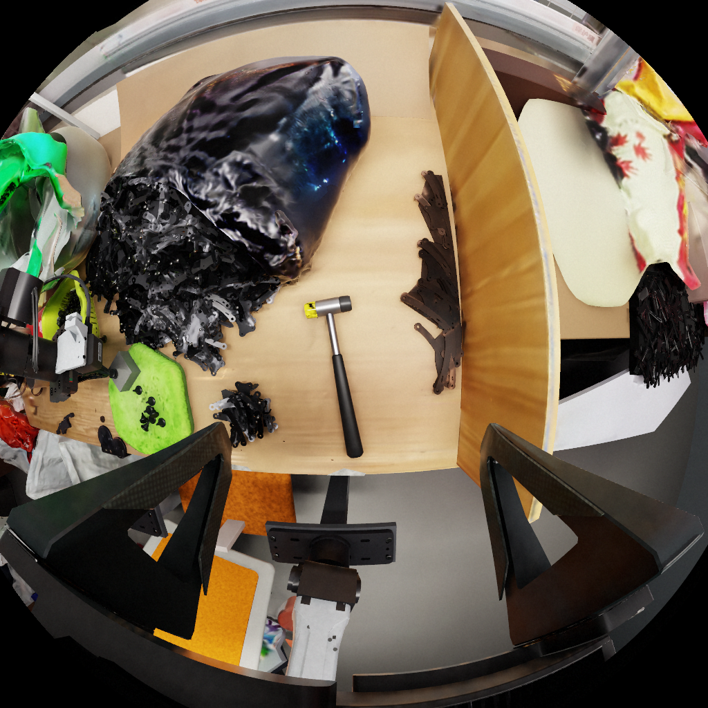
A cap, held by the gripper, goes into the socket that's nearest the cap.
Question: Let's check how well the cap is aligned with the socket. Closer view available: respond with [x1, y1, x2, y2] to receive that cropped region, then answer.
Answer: [60, 320, 160, 420]
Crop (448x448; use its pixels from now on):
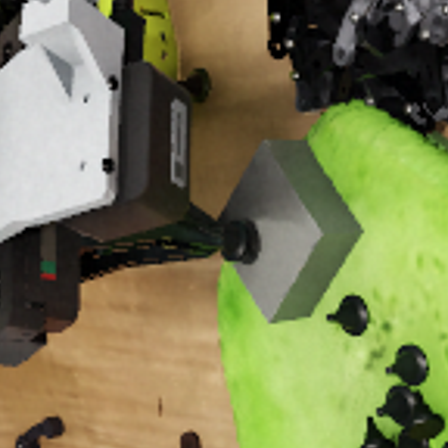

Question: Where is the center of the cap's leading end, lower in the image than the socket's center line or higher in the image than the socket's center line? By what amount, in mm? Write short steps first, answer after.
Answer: Leading end at [237, 242], socket at [246, 241]
Gap along the axis ≈ 4.6 mm
Pushed straight in, it lands at [246, 242]
Its miss has a component of 0.2 px down in the image
Scale that way ≈ 2.73 px/mm
Offset = 0.2 / 2.73 = 0.1 mm
Answer: 0.1 mm lower

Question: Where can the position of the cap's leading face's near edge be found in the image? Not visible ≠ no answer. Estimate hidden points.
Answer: [251, 242]

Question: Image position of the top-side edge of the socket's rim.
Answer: [244, 218]

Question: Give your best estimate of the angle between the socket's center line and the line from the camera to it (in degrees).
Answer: 49

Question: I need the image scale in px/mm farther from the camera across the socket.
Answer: 1.6

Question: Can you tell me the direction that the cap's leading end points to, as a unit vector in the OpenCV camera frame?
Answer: [-0.02, 0.29, 0.96]

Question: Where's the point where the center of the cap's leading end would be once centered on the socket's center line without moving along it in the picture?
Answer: [238, 242]
